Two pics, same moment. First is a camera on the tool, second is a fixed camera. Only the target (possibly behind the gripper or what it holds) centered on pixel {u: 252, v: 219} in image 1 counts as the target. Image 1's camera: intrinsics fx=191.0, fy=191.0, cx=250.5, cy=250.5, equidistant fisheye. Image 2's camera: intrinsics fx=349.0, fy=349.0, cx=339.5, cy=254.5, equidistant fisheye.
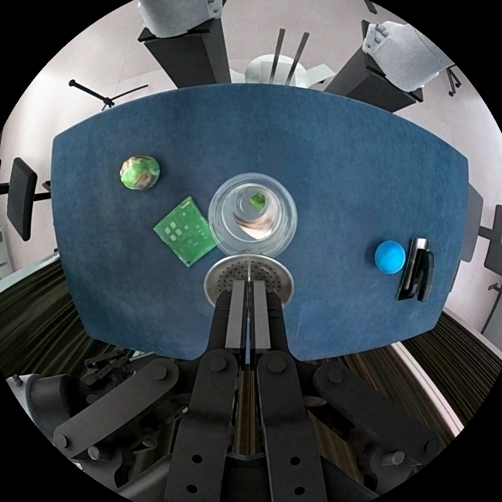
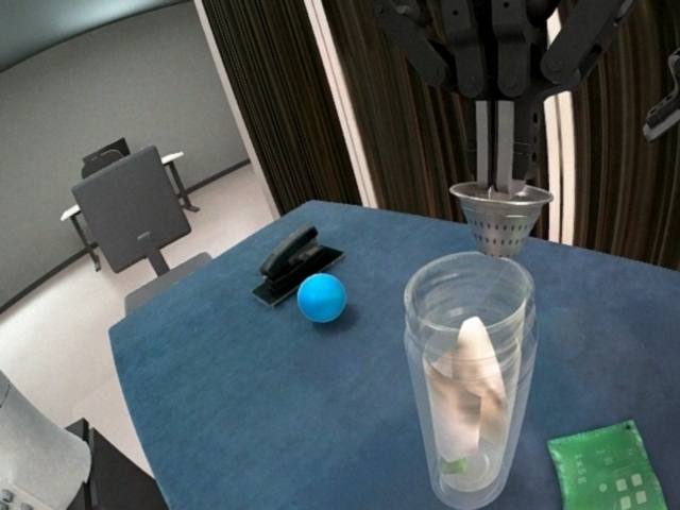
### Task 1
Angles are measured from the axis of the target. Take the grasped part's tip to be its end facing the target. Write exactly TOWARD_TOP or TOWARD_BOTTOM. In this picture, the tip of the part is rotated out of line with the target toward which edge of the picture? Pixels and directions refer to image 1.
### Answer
TOWARD_TOP
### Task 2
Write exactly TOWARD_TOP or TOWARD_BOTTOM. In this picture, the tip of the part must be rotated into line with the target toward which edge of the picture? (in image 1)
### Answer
TOWARD_BOTTOM
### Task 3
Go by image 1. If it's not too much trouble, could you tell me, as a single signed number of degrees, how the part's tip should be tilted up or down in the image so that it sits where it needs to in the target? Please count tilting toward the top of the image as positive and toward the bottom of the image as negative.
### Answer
-14.3°
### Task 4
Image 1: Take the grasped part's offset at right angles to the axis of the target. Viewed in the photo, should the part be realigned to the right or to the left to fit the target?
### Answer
Right
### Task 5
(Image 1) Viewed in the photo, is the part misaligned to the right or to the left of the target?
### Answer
Left
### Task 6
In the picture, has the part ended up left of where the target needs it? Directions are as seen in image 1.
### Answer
Yes
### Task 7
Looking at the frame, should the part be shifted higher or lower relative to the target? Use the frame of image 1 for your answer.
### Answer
Higher
